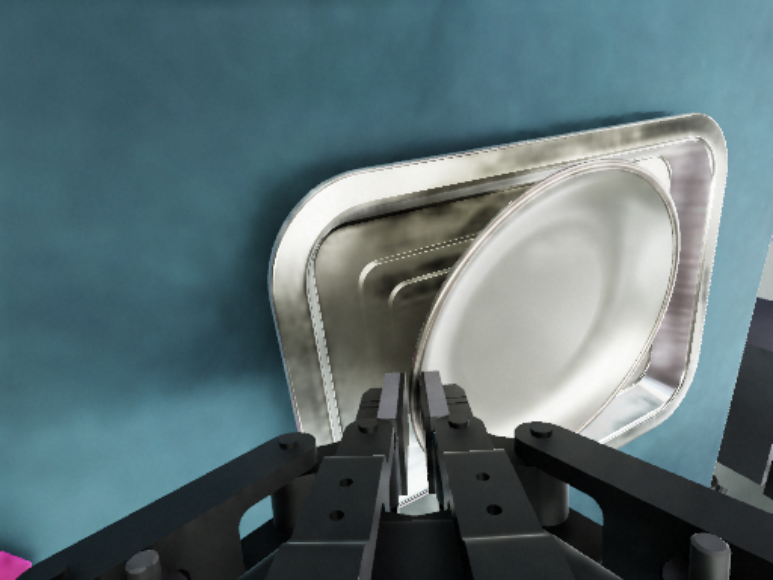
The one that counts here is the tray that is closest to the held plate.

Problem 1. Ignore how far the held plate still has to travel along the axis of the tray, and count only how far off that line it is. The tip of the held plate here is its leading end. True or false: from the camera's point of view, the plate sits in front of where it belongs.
True
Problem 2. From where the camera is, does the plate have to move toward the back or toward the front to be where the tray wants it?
back
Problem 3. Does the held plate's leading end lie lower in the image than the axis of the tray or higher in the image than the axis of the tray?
higher
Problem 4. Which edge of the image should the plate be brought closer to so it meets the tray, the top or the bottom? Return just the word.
bottom
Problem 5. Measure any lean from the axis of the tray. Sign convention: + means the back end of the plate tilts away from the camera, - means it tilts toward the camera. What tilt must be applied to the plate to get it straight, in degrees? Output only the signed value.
-5
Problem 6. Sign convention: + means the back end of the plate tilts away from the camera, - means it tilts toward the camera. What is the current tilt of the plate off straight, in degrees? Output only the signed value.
+5
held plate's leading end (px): (534, 322)
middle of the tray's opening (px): (554, 339)
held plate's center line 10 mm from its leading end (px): (553, 333)
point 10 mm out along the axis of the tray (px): (571, 347)
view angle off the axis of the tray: 53 degrees
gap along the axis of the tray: 11.7 mm
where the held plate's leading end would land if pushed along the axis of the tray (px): (514, 313)
